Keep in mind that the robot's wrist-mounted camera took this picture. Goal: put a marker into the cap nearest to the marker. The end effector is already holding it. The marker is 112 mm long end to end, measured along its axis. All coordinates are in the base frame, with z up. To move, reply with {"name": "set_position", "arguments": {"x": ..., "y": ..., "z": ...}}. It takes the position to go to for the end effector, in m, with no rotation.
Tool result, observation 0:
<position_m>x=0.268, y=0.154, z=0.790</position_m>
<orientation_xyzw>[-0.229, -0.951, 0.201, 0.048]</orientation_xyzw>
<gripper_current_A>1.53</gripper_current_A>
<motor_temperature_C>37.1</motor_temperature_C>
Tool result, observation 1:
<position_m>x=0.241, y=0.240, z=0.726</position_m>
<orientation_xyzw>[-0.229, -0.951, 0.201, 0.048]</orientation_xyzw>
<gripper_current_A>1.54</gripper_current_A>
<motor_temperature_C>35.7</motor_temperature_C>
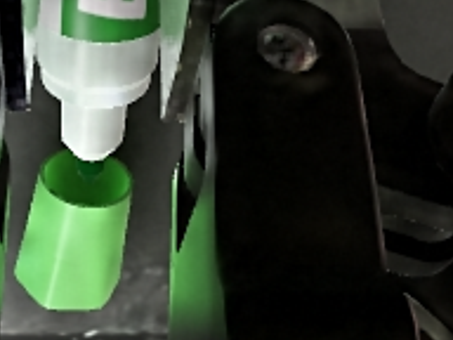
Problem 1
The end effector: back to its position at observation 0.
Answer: {"name": "set_position", "arguments": {"x": 0.268, "y": 0.154, "z": 0.790}}
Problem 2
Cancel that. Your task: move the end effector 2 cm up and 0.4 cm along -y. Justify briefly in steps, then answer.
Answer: Now at x=0.241, y=0.240, z=0.726
Move by x=0.000, y=-0.004, z=0.020
x: 0.241 + 0.000 = 0.241
y: 0.240 - 0.004 = 0.236
z: 0.726 + 0.020 = 0.746
So: {"name": "set_position", "arguments": {"x": 0.241, "y": 0.236, "z": 0.746}}
